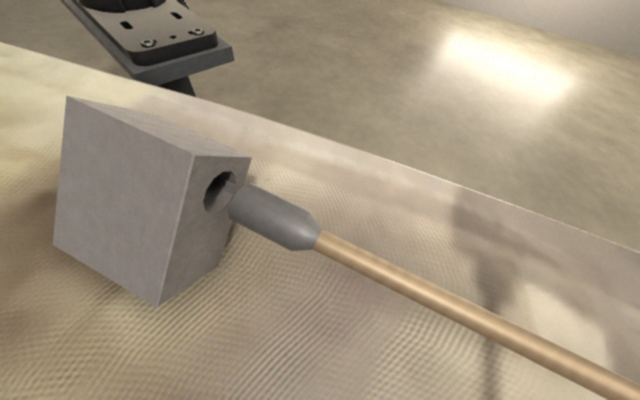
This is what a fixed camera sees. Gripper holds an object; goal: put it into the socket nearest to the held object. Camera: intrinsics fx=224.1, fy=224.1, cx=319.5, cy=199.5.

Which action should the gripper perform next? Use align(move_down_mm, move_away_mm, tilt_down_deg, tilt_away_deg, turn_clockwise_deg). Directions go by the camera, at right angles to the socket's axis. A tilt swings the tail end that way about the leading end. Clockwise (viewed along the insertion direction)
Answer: align(0.2, -0.1, -1, 0, 0)

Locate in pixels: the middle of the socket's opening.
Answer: (221, 192)

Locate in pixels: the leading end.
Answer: (242, 202)

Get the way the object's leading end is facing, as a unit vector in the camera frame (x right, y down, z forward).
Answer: [-0.89, -0.42, 0.16]

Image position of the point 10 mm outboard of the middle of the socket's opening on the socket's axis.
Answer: (246, 204)

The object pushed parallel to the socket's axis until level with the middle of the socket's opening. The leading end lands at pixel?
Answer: (221, 192)

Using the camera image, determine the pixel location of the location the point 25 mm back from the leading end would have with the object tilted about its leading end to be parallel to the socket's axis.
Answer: (310, 234)

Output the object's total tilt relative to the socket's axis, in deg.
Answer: 1
